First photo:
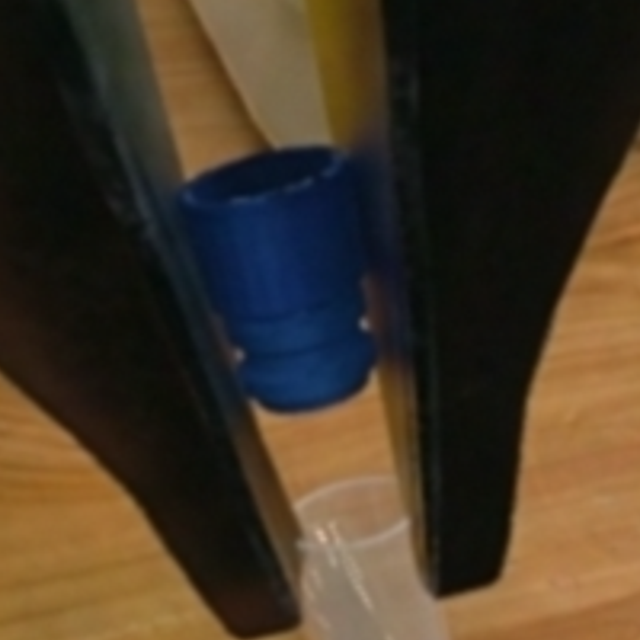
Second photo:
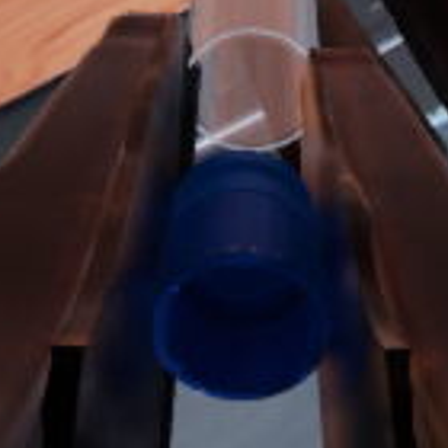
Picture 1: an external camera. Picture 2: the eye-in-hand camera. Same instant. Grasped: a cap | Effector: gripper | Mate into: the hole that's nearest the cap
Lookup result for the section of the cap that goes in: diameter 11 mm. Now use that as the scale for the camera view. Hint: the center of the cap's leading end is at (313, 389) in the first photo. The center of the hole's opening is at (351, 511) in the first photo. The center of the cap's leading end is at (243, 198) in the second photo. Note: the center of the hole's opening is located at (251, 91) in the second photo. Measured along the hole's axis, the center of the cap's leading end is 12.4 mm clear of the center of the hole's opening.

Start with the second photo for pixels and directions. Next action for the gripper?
Move the cap 0.6 mm right and 2.7 mm toward the camera. Then guide it straight in.

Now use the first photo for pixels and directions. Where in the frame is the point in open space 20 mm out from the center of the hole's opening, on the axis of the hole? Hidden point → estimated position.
(296, 283)

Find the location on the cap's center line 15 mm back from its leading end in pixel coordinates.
(267, 197)

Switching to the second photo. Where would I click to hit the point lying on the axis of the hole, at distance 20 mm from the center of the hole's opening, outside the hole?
(250, 225)

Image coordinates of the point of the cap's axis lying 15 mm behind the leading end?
(240, 314)

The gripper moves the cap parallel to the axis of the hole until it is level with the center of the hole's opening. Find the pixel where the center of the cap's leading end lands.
(244, 118)

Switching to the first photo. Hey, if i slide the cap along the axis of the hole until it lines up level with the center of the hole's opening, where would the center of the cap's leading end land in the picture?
(347, 527)
